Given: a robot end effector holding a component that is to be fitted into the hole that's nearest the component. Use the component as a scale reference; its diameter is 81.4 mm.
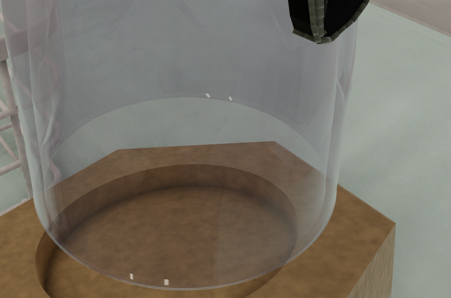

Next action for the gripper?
Tilt the component's tail end 6° left and 12° to the far side, pivoting on its leading end. Move the component 0.84 cm left and 1.55 cm to the far side. Then push it straight in.

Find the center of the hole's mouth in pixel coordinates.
(165, 225)

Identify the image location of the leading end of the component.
(184, 172)

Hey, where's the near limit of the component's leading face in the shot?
(206, 293)

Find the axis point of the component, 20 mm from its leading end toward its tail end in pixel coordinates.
(184, 110)

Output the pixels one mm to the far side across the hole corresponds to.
1.7

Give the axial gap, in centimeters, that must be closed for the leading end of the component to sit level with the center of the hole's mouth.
2.68 cm

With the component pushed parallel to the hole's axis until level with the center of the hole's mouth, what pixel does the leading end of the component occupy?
(196, 249)

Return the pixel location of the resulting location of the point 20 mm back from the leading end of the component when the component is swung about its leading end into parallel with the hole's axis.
(174, 105)
